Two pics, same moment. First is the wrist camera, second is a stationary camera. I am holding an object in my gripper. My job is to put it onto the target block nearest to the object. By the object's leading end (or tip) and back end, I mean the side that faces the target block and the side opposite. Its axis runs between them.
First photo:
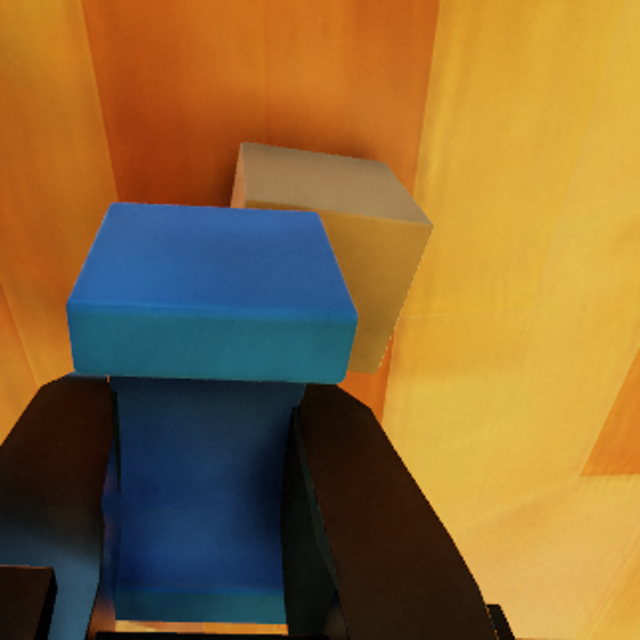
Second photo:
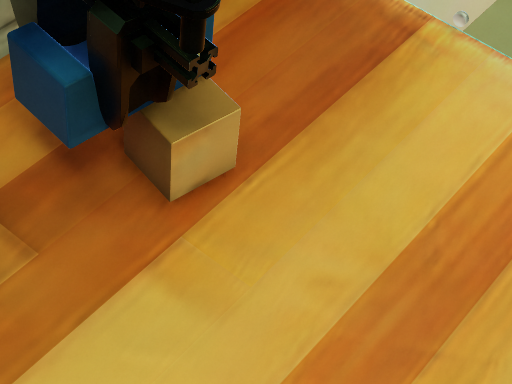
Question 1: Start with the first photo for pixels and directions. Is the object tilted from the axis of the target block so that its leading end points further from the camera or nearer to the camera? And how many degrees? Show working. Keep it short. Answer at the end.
Leading end at (207, 371)
20 mm back along its center line: (205, 458)
If it were straight, that would be at (204, 459)
The difference has a component of 1.5 px nearer to the camera
At about 4.91 px/mm, that's 1.5 / 4.91 = 0.3 mm
Its back end leans asin(0.3 / 20) = 1° that way, so its leading end points further from the camera
So: Further, 1 degree
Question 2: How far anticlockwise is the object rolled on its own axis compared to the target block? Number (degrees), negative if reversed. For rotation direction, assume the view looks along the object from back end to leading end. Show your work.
Across its leading end, its midline runs from (120, 368) to (293, 375)
Matched to the target block, that would run from (120, 362) to (292, 381)
So it's rolled about 5° anticlockwise
So: 5
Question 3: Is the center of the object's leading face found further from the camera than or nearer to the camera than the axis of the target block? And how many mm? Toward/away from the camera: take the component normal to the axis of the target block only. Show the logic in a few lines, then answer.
The first photo: leading end at (207, 371), target block at (318, 297)
The second photo: leading end at (115, 84), target block at (181, 99)
Let g be the gap along the axis, d the offset away from the first photo's camera, and s the offset to the right in the first photo
s ≈ -19.5 mm
In the first photo it looks 7.3 mm out along the axis: 0.53 g + 0.83 d + 0.17 s = 7.3
In the second photo it looks 4.2 mm out along the axis: 0.71 g - 0.56 d - 0.43 s = 4.2
Solving: g = 2.8 mm, d = 11.0 mm
So: Further, 11.0 mm
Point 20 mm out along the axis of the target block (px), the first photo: (339, 374)
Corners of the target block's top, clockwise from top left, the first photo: (243, 196), (438, 223), (377, 377), (216, 359)
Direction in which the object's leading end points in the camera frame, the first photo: [-0.01, -0.57, 0.83]
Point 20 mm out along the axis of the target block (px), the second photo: (183, 55)
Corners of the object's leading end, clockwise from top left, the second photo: (13, 98), (155, 26), (211, 71), (69, 151)
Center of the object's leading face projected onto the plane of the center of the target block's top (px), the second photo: (115, 90)
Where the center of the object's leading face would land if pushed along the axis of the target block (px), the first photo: (207, 362)
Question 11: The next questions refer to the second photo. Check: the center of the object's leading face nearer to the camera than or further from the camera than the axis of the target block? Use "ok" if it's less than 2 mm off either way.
Further
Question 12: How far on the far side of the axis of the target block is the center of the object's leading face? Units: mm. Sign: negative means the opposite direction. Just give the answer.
4.2
